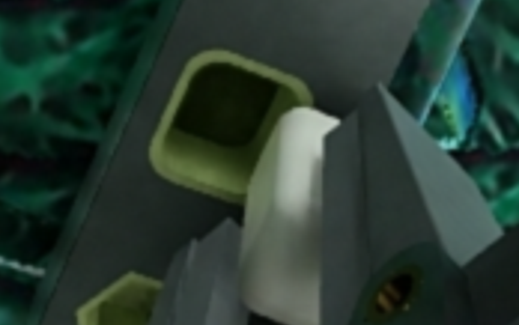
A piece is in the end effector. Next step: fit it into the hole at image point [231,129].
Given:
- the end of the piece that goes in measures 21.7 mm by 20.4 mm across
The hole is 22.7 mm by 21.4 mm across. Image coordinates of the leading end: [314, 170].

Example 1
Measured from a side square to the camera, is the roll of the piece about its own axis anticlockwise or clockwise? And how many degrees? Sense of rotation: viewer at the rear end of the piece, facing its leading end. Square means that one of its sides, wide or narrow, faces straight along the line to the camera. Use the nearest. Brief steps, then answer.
Across its leading end, its midline runs from [263, 149] to [364, 191]
Square to the camera, that would run from [259, 173] to [369, 167]
So it's rolled about 28° clockwise
=> Clockwise, 28 degrees

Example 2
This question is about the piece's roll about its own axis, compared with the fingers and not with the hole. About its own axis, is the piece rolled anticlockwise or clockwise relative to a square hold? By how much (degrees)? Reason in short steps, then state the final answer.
Across its leading end, its midline runs from [263, 149] to [364, 191]
Square in the fingers, that would run from [276, 133] to [351, 207]
So it's rolled about 23° anticlockwise
=> Anticlockwise, 23 degrees

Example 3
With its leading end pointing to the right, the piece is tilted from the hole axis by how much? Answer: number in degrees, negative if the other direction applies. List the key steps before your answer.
Leading end at [314, 170]
30 mm back along its center line: [319, 261]
If it were straight, that would be at [351, 258]
The difference has a component of 30.7 px to the left
At about 6.76 px/mm, that's 30.7 / 6.76 = 4.5 mm
Its rear end leans asin(4.5 / 30) = 9° that way, so its leading end points to the right
=> +9

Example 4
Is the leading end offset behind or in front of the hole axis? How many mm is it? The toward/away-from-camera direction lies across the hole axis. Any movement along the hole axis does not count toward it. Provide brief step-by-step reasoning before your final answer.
Leading end at [314, 170], hole at [231, 129]
Gap along the axis ≈ 3.3 mm
Pushed straight in, it lands at [311, 163]
Its miss has a component of 58.0 px away from the viewer
Scale that way ≈ 5.02 px/mm
Offset = 58.0 / 5.02 = 11.6 mm
=> Behind, 11.6 mm

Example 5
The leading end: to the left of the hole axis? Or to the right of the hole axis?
Right
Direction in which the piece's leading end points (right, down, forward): [0.01, -0.25, 0.97]
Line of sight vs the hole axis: 23 degrees
